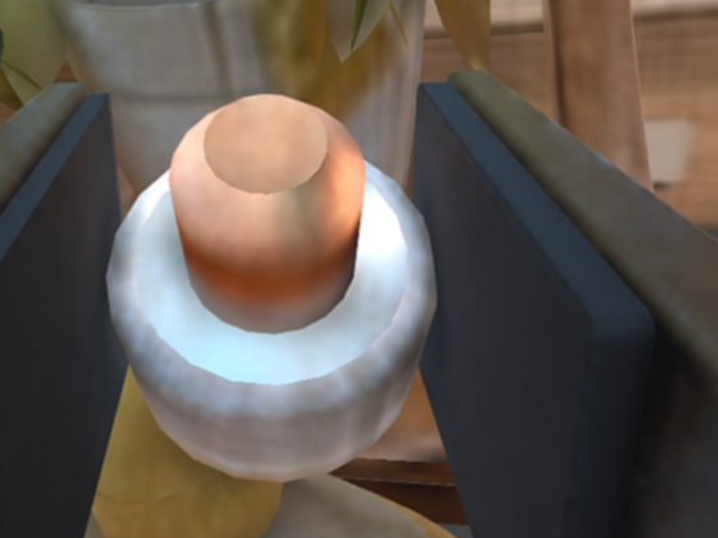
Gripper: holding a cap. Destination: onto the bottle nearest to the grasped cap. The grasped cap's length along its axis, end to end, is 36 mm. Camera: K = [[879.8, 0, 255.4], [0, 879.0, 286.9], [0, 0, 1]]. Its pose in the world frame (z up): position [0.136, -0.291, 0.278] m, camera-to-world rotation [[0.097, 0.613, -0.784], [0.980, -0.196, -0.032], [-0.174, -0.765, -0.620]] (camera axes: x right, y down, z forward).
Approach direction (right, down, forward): [0.17, 0.76, 0.62]
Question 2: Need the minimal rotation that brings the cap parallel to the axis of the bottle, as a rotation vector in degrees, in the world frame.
[5, -23, 0]
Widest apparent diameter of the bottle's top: 205 px
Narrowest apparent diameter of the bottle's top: 143 px
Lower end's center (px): (274, 344)
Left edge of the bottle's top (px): (63, 445)
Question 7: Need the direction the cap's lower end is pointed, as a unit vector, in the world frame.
[-0.40, -0.08, -0.91]
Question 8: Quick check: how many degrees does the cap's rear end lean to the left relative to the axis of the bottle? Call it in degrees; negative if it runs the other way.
-2
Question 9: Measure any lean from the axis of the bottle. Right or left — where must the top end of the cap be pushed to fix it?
It must be pushed to the left.
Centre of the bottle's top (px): (163, 416)
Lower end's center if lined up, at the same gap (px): (139, 348)
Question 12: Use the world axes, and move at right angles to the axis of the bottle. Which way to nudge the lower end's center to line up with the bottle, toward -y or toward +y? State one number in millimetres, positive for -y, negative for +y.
15.4
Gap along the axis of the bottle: 11.6 mm
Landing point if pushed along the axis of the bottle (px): (290, 415)
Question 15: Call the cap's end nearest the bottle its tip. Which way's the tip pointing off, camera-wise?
Away from the camera.
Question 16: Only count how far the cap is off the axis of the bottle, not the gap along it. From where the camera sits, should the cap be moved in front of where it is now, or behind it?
behind
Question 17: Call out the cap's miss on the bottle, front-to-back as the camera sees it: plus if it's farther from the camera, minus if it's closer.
-5.9 mm
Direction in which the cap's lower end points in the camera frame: [0.04, 0.47, 0.88]
